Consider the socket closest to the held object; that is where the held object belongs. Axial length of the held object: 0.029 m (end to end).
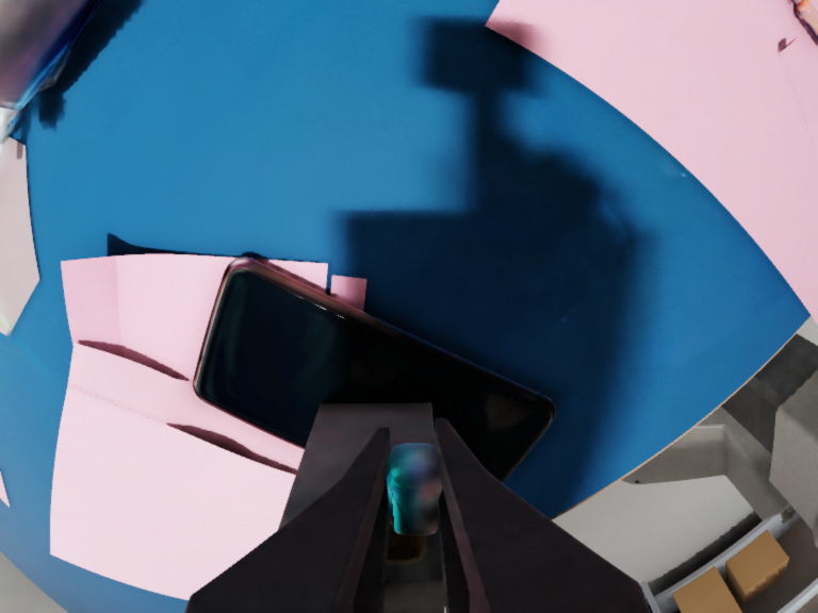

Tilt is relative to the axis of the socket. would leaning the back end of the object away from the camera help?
yes
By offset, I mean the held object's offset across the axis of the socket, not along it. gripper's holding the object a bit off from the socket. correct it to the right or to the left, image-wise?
to the left
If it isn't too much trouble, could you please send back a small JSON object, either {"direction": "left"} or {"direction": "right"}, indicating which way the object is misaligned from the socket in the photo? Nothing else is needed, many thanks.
{"direction": "right"}
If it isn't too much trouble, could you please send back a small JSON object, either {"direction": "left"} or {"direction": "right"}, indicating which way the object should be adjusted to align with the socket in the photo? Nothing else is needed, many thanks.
{"direction": "left"}
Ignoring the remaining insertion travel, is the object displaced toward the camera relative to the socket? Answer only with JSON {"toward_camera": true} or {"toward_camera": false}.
{"toward_camera": false}
